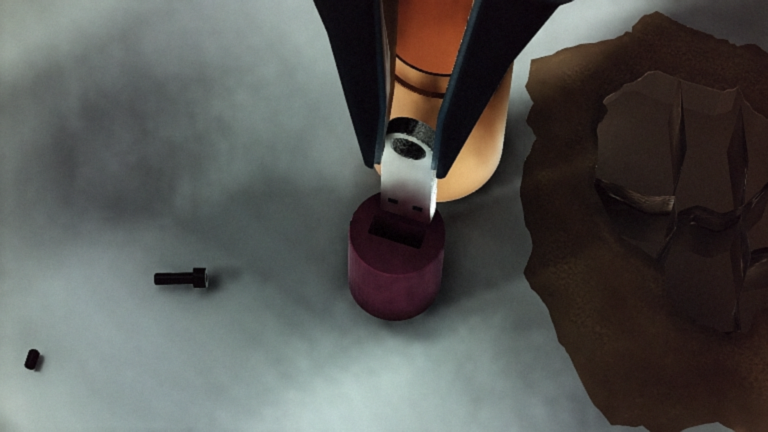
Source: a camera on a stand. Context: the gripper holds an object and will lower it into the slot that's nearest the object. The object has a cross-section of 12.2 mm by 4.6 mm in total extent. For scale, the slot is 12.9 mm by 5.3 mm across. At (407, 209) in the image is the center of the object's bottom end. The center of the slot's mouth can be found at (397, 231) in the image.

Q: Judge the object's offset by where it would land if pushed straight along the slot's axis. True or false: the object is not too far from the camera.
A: False

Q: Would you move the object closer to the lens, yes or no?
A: Yes

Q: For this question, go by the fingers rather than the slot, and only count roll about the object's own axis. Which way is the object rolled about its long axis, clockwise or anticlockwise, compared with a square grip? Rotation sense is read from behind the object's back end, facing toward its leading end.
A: clockwise

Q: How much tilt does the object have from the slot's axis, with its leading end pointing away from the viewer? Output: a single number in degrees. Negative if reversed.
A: -1

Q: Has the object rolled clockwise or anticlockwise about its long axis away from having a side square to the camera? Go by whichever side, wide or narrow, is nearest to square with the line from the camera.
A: clockwise

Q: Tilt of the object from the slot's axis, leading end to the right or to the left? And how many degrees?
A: 0 deg

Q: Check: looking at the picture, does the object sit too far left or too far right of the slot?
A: Too far right

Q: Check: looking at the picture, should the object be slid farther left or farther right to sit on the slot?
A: Farther left

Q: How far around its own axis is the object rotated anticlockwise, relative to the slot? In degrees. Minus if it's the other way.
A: 0
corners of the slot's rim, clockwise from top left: (374, 213), (427, 230), (419, 249), (367, 233)
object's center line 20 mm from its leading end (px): (409, 168)
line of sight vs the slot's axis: 26 deg
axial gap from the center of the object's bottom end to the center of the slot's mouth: 1.7 mm
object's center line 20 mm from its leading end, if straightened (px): (410, 169)
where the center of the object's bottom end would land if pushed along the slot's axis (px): (407, 212)
